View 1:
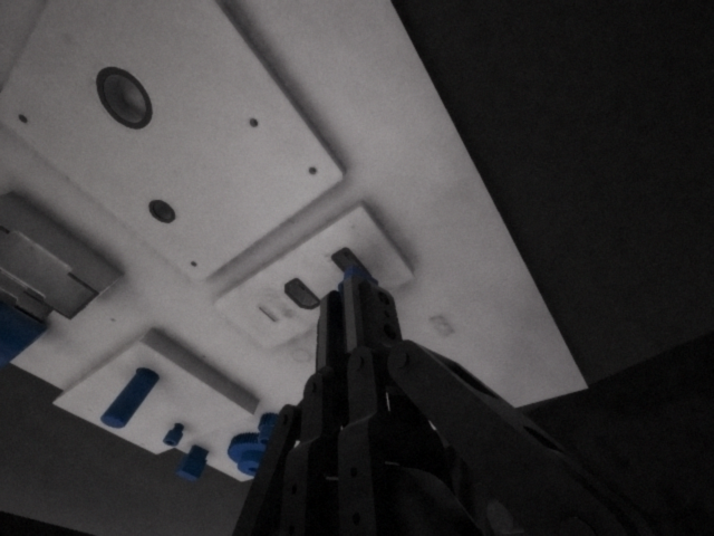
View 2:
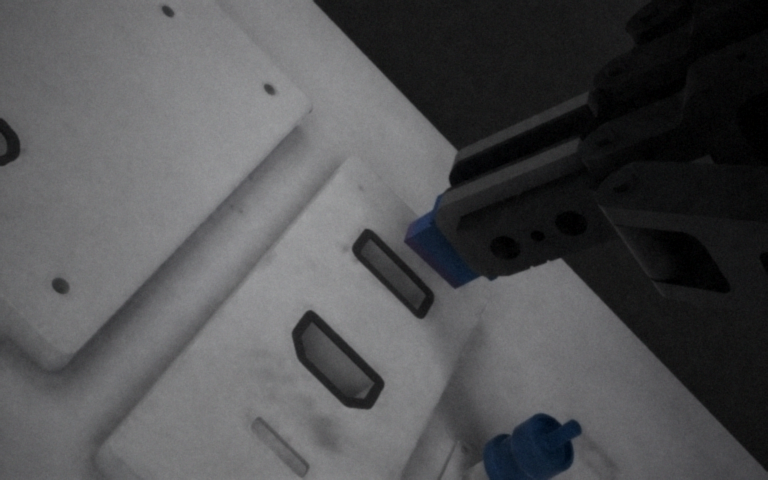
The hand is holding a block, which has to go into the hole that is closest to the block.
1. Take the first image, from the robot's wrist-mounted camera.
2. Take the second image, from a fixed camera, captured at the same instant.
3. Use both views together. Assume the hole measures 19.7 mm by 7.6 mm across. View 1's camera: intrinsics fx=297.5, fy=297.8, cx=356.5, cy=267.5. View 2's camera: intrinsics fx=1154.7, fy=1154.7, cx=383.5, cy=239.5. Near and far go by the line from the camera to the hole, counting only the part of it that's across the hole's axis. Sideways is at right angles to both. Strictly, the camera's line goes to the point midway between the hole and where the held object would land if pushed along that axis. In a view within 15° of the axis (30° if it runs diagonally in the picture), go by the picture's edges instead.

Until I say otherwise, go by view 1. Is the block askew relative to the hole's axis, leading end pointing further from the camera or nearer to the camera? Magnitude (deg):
nearer, 7°

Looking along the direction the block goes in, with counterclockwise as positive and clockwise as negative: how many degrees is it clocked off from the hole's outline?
12°

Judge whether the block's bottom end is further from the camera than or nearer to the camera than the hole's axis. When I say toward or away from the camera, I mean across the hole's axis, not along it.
nearer

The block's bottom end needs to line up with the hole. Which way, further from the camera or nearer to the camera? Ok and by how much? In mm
further, 0.7 mm

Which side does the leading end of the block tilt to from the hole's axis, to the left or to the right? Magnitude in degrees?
left, 2°

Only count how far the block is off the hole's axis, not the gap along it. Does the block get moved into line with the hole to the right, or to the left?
left

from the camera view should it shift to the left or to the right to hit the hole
to the left
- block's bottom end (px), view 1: [361, 275]
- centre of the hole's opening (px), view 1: [351, 267]
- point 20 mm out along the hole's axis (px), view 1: [347, 290]
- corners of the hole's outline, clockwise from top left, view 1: [334, 257], [346, 250], [367, 276], [356, 282]
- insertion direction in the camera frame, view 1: [0.07, -0.57, 0.82]
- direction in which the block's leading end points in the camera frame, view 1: [0.06, -0.66, 0.75]
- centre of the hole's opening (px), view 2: [394, 273]
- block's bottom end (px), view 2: [432, 256]
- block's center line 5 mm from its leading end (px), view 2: [447, 248]
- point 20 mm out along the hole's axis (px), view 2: [450, 229]
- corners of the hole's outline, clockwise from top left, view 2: [370, 236], [427, 293], [418, 311], [359, 252]
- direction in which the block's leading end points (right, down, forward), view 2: [-0.68, 0.40, 0.61]
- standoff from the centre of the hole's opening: 7.8 mm
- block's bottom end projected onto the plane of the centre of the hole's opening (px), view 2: [411, 273]
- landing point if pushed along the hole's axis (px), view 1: [362, 267]
